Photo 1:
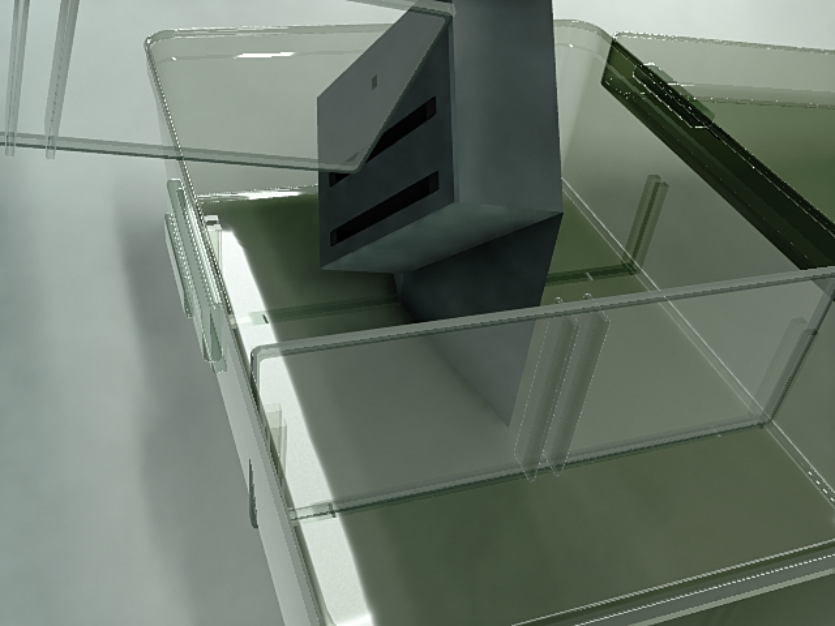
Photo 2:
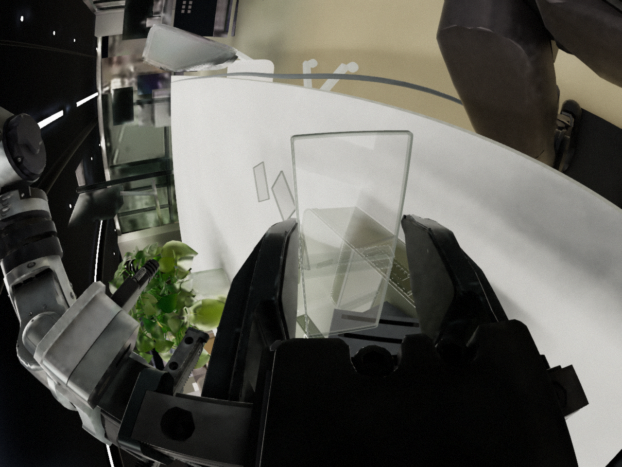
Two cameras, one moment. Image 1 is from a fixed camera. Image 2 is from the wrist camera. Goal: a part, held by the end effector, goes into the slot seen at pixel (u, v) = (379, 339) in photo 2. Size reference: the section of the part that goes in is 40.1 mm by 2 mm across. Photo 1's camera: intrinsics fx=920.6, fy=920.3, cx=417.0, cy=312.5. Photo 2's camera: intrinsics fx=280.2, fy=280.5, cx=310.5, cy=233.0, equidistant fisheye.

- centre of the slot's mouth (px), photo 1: [376, 147]
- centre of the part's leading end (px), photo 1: [401, 98]
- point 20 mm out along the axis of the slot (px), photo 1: [272, 134]
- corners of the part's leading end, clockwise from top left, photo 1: [453, 3], [456, 13], [358, 175], [356, 165]
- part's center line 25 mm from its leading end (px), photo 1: [251, 79]
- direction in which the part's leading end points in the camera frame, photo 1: [0.89, 0.01, 0.46]
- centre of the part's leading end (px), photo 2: [342, 332]
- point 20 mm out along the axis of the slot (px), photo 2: [385, 320]
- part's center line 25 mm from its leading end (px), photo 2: [345, 305]
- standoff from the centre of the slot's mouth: 0.0050 m
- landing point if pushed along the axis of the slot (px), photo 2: [342, 336]
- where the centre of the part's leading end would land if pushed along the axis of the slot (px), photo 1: [428, 102]
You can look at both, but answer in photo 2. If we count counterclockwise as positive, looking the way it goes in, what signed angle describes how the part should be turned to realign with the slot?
-20.3°
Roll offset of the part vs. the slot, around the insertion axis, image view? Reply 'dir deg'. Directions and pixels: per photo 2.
ccw 20.3
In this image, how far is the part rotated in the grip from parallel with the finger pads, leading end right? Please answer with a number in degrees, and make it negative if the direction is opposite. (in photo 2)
-0.4
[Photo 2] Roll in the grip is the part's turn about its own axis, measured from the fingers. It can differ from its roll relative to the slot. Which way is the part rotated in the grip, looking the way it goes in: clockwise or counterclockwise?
counterclockwise
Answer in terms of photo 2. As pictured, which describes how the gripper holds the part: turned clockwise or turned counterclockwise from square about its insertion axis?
It's held turned counterclockwise from square.
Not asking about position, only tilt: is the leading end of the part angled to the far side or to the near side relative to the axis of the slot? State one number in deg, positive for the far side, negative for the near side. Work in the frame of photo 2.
-1.4
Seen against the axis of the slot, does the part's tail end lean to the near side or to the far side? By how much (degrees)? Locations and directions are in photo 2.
1.4° to the far side
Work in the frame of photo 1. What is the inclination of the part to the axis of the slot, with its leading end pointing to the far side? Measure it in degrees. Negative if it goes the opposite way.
0.8
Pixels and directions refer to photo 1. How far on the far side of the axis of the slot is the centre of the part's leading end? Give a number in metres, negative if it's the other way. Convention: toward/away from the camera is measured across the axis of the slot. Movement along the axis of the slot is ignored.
-0.0194
